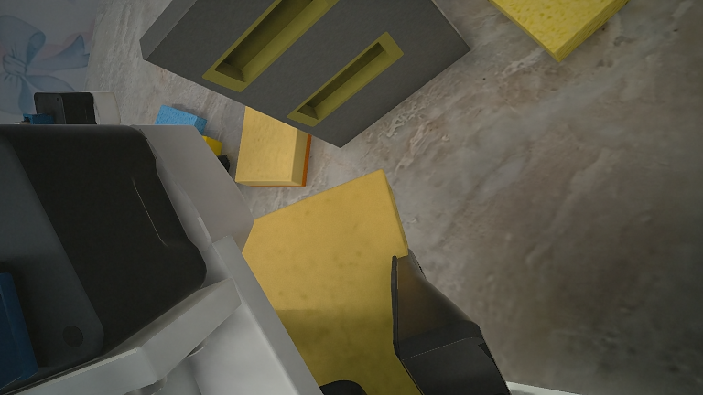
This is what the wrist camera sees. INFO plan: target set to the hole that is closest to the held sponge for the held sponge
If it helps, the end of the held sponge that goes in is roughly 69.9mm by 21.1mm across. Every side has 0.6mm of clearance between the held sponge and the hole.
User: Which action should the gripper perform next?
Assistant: Swing the held sponge's tail end 5.7° to the right, pivoting on its leading end. Roll it 15.8° anticlockwise, as seen from its tail end. Move the held sponge 0.7 cm to the right and 0.2 cm nearer to the camera. Then guide it straight in.
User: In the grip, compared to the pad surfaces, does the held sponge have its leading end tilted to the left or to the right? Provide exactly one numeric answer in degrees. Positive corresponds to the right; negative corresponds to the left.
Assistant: 1.6
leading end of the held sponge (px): [316, 204]
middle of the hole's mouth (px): [271, 36]
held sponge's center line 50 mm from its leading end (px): [342, 315]
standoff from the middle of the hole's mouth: 10.3 cm
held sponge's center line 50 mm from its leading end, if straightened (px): [354, 311]
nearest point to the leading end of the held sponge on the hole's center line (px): [331, 196]
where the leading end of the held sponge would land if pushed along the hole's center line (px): [259, 44]
